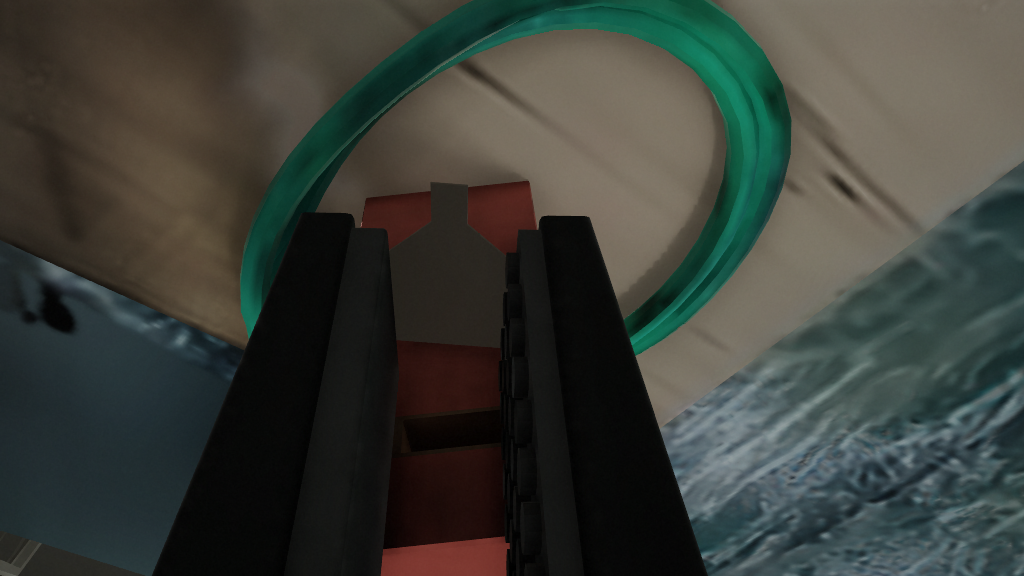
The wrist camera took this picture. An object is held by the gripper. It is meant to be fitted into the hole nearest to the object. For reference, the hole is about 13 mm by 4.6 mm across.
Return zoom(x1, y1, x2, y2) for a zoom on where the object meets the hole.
zoom(240, 120, 640, 520)
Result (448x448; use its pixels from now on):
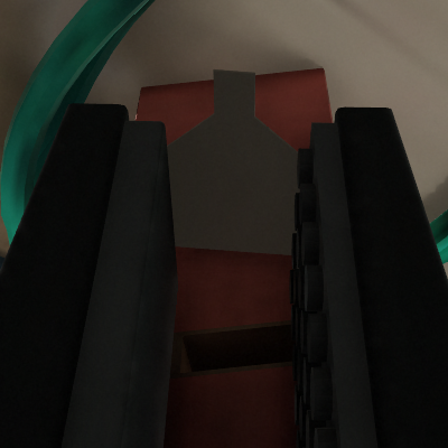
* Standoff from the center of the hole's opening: 11.6 mm
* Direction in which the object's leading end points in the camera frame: [-0.05, 0.76, 0.64]

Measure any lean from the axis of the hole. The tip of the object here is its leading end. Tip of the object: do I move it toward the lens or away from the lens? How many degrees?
Toward the lens, 2°

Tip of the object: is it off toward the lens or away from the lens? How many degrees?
Away from the lens, 2°
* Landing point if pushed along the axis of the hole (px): [249, 346]

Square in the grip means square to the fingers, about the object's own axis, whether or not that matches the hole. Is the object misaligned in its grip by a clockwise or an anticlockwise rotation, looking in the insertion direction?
Clockwise

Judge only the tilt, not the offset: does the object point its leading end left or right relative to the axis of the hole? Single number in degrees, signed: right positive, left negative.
-8

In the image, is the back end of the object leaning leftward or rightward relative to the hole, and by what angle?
Rightward, 8°
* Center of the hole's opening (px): [246, 347]
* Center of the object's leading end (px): [232, 263]

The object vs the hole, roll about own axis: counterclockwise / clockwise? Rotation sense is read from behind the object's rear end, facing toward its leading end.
Clockwise
